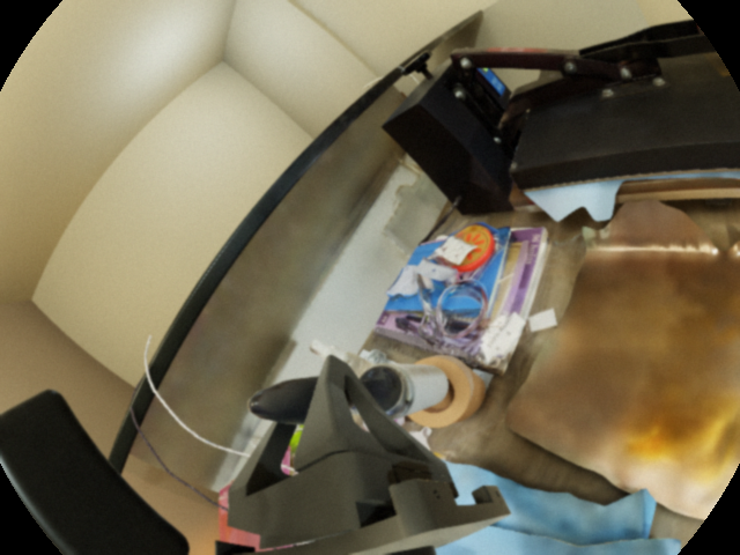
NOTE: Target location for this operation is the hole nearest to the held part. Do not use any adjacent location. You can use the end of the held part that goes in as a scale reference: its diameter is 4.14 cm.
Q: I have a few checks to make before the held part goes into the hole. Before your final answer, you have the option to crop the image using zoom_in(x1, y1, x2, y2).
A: zoom_in(320, 310, 470, 460)
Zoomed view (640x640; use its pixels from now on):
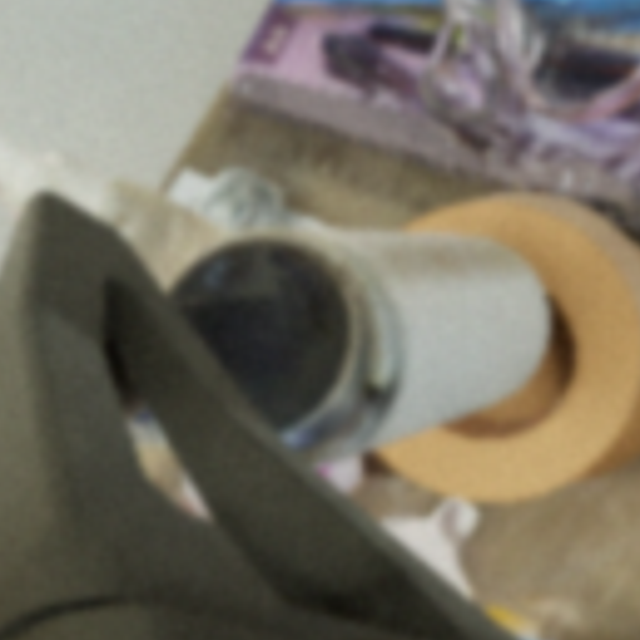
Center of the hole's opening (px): [486, 355]
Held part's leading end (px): [463, 322]
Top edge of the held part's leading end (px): [466, 233]
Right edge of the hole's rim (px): [576, 356]
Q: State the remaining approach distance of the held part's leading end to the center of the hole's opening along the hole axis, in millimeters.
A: Hard to tell from this far: probably 0 to 28 mm. A closer look would help.
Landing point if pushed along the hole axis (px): [470, 317]
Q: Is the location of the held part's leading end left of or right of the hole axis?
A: Left
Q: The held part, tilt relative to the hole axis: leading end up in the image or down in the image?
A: Down
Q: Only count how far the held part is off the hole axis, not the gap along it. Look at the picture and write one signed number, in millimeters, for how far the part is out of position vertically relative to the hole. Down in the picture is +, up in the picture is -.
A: -9.3 mm
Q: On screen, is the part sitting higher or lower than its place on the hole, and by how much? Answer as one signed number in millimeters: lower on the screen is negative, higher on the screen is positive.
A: +9.3 mm
